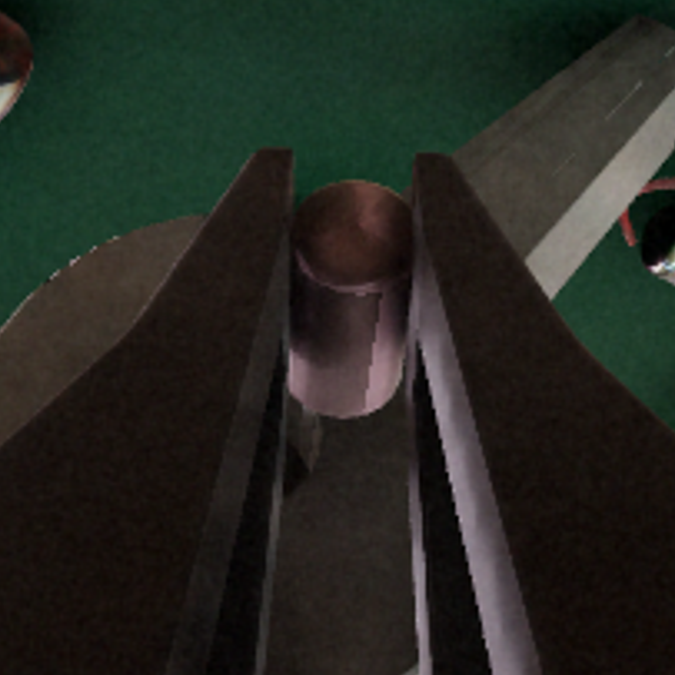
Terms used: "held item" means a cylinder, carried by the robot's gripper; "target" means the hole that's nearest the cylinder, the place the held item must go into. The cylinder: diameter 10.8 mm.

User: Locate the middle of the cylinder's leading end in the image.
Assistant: (340, 366)
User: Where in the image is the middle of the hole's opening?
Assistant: (239, 431)
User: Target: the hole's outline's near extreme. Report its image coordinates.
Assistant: (228, 511)
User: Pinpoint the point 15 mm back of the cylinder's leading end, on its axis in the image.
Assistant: (354, 256)
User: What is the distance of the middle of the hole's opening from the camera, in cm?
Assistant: 14.0 cm
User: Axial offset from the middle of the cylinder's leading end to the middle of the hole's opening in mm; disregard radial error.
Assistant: 12.7 mm
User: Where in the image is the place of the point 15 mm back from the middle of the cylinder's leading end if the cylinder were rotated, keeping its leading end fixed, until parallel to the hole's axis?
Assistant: (355, 260)
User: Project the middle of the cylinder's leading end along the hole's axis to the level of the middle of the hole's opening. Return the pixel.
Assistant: (329, 444)
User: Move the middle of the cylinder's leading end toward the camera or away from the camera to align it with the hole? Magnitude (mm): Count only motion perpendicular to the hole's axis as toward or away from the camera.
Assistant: away, 0.4 mm
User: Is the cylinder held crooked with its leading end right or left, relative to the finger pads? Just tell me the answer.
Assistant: left
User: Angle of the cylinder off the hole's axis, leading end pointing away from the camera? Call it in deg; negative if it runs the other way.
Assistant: -2
